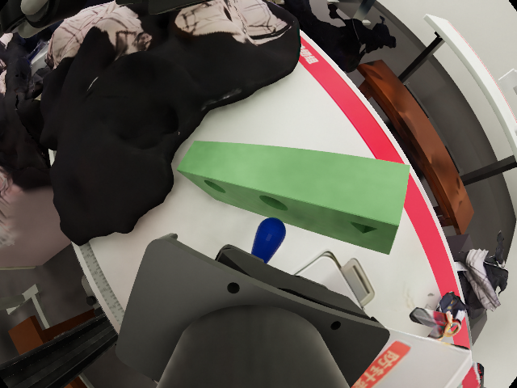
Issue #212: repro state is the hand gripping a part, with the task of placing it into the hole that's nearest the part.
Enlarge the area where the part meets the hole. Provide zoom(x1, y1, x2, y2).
zoom(230, 160, 330, 260)
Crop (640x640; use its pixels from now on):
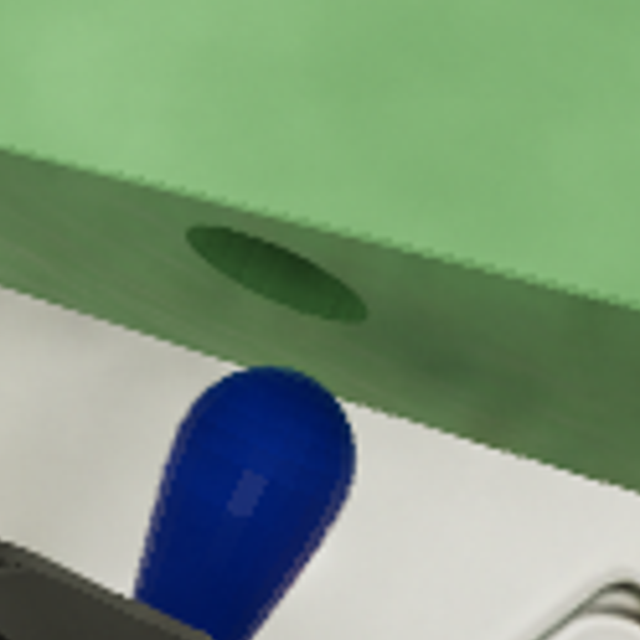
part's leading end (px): (304,374)
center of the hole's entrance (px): (276,275)
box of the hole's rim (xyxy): [185, 224, 369, 323]
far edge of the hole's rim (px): (268,298)
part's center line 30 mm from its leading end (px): (195,606)
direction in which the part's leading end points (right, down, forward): [0.41, -0.91, 0.02]
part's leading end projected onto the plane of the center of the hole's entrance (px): (336,304)
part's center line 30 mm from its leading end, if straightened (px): (191,612)
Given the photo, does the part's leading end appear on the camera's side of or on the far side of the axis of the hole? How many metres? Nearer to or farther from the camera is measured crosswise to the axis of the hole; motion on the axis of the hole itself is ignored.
Unclear from this view: probably between 0.0040 m to the camera's side and 0.0060 m to the far side. A closer look or another angle would help.
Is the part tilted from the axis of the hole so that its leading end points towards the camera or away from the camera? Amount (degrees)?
towards, 15°
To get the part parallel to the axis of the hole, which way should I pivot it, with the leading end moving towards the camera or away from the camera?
away
